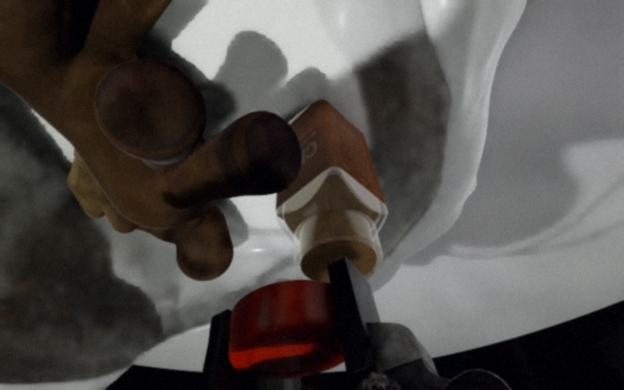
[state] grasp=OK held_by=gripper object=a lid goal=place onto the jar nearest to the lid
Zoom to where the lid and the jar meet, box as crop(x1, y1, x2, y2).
crop(140, 70, 460, 390)
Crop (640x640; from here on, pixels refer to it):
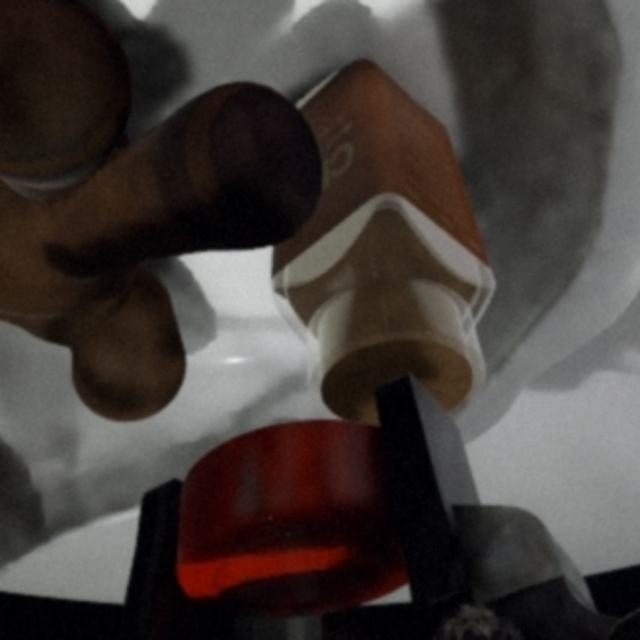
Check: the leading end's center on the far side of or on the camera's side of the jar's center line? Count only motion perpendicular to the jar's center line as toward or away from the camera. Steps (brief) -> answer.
Leading end at (303, 486), jar at (397, 388)
Gap along the axis ≈ 21.0 mm
Pushed straight on, it lands at (303, 389)
Its miss has a component of 4.5 px towards the camera
Scale that way ≈ 2.69 px/mm
Offset = 4.5 / 2.69 = 1.7 mm
=> Camera's side
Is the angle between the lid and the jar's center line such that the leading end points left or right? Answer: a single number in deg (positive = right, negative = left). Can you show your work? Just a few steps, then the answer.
Leading end at (303, 486)
10 mm back along its center line: (307, 541)
If it were straight, that would be at (303, 542)
The difference has a component of 4.6 px right
At about 5.77 px/mm, that's 4.6 / 5.77 = 0.8 mm
Its rear end leans asin(0.8 / 10) = 5° that way, so its leading end points left
=> -5
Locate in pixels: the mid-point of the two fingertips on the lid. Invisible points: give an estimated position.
(300, 446)
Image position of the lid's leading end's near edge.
(291, 419)
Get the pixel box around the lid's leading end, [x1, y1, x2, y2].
[182, 418, 419, 540]
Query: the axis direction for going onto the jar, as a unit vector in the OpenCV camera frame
[-0.04, -0.69, 0.73]
